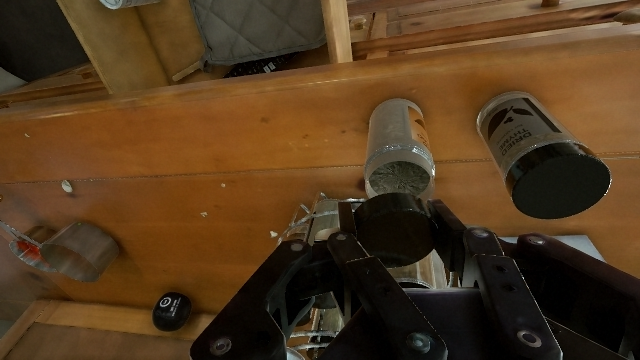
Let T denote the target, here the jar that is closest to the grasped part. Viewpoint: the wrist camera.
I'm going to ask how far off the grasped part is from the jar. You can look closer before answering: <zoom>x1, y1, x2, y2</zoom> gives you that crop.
<zoom>330, 120, 500, 290</zoom>
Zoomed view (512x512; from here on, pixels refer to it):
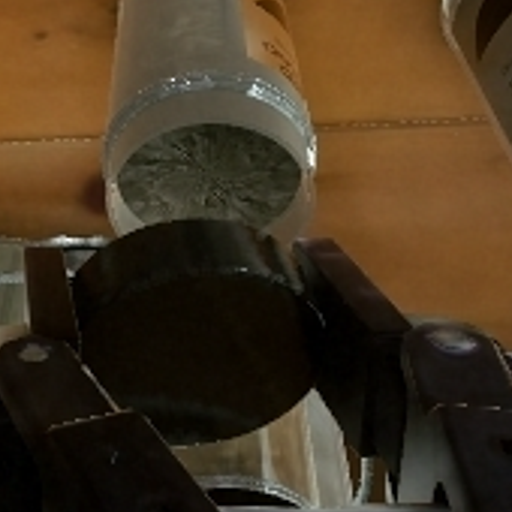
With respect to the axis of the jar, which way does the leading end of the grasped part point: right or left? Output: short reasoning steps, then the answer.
Leading end at (182, 312)
10 mm back along its center line: (192, 354)
If it were straight, that would be at (182, 354)
The difference has a component of 10.0 px right
At about 6.04 px/mm, that's 10.0 / 6.04 = 1.7 mm
Its rear end leans asin(1.7 / 10) = 10° that way, so its leading end points left
=> Left
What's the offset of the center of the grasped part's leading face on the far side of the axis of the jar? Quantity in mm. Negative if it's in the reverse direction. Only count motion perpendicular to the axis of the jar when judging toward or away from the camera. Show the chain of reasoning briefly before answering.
Leading end at (182, 312), jar at (208, 203)
Gap along the axis ≈ 26.0 mm
Pushed straight on, it lands at (180, 221)
Its miss has a component of 17.5 px farther from the camera
Scale that way ≈ 3.92 px/mm
Offset = 17.5 / 3.92 = 4.5 mm
=> 4.5
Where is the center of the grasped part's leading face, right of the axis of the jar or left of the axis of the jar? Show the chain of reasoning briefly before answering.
Leading end at (182, 312), jar at (208, 203)
Gap along the axis ≈ 26.0 mm
Pushed straight on, it lands at (180, 221)
Its miss has a component of 27.9 px left
Scale that way ≈ 5.16 px/mm
Offset = 27.9 / 5.16 = 5.4 mm
=> Left
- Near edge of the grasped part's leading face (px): (178, 217)
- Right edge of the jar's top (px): (316, 200)
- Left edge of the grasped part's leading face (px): (59, 326)
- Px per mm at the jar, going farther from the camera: 4.0
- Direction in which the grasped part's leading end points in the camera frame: [0.01, -0.59, 0.81]
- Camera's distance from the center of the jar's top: 18.3 cm
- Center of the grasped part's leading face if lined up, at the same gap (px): (213, 294)
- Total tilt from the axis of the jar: 10 deg
